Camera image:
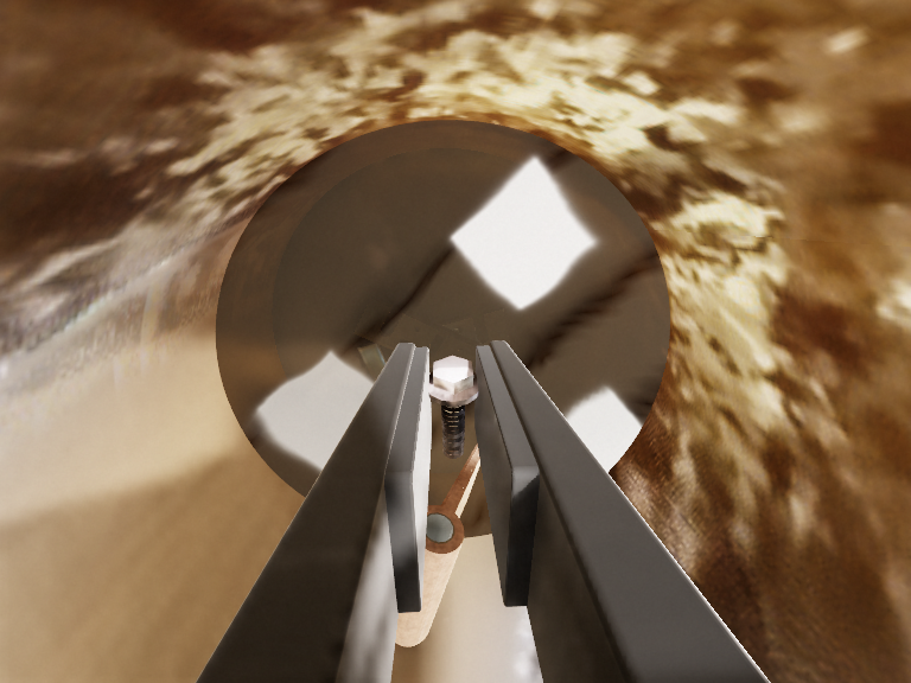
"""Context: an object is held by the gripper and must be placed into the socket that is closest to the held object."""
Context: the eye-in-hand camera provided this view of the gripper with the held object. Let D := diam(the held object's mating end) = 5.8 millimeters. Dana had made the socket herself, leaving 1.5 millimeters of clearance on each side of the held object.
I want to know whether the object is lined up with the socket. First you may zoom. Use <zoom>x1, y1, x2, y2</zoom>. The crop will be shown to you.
<zoom>390, 340, 650, 600</zoom>
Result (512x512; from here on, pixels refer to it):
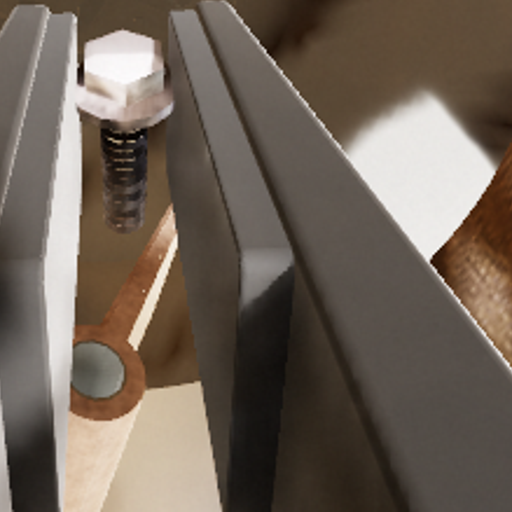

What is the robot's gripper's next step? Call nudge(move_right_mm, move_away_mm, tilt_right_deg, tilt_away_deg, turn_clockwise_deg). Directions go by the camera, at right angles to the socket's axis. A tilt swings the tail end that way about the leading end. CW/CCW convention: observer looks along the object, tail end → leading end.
nudge(2.5, -1.9, 11, 16, 0)

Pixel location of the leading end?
[124, 219]

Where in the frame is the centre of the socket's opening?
[94, 369]

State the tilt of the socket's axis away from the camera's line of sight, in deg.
41

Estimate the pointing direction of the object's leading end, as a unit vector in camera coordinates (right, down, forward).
[0.00, 0.84, 0.54]

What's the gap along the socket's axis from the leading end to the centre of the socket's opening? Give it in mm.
24.6 mm

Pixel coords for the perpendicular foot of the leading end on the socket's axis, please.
[139, 234]

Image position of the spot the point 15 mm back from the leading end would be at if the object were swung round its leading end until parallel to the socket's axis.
[154, 125]

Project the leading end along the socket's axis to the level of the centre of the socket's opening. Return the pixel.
[82, 351]
